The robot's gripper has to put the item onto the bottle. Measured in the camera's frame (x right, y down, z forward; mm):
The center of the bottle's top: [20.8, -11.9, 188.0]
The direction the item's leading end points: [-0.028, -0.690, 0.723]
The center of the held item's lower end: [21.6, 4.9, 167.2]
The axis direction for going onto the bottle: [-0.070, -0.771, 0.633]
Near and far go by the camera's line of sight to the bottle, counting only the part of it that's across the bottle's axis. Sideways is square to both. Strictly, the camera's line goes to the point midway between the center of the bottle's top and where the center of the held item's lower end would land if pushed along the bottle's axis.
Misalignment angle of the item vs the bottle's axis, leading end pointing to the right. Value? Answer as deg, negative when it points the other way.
1
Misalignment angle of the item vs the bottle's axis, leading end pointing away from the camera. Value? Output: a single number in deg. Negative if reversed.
7
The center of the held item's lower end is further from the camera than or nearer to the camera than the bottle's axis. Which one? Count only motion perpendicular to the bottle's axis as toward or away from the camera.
Nearer
